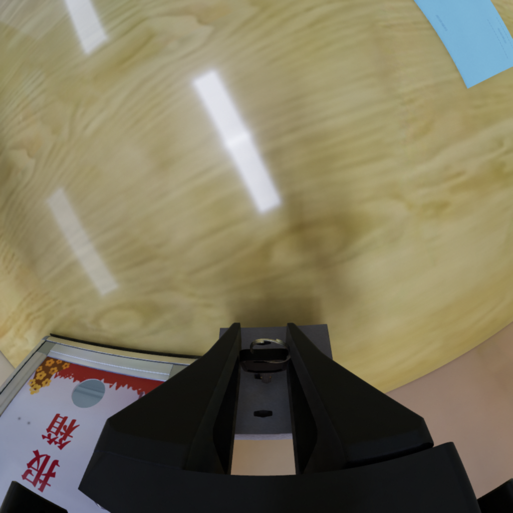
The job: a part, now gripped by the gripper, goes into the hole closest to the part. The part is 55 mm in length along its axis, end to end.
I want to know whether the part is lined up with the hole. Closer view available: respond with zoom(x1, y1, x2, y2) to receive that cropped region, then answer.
zoom(220, 340, 320, 440)
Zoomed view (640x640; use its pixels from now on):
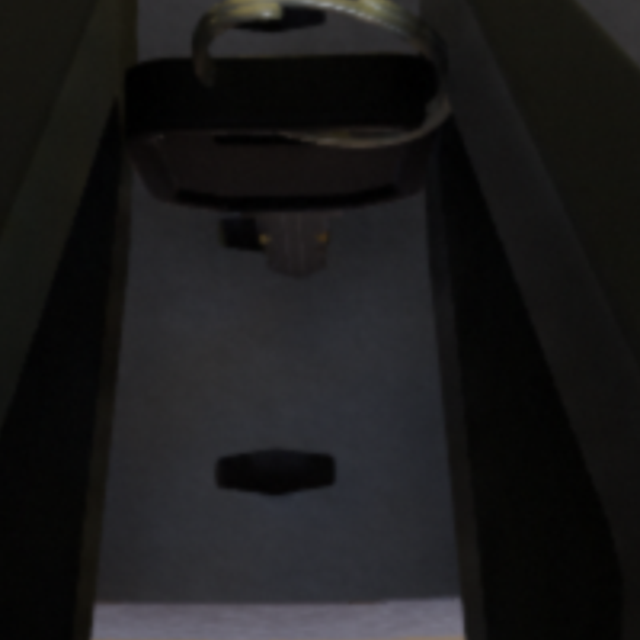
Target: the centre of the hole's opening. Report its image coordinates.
[274, 231]
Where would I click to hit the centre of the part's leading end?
[297, 271]
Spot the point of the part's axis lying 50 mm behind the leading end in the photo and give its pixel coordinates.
[273, 50]
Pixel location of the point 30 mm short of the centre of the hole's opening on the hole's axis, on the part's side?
[256, 100]
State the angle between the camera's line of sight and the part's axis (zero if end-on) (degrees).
16°
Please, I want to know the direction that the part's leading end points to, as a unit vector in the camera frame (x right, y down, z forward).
[0.06, 0.69, 0.72]
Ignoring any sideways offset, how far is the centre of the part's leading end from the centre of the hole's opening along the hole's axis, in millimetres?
1.8 mm
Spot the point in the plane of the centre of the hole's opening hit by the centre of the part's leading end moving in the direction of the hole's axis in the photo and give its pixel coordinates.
[298, 277]
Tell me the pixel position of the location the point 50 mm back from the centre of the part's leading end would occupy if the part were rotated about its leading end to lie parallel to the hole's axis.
[272, 24]
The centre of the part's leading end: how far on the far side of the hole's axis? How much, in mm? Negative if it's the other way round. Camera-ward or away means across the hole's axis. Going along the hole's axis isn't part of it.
-4.7
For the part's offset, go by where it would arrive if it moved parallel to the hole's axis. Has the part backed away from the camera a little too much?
No
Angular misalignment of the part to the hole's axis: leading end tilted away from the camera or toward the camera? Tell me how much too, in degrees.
away, 2°
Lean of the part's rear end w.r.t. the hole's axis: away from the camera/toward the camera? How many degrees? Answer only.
toward, 2°
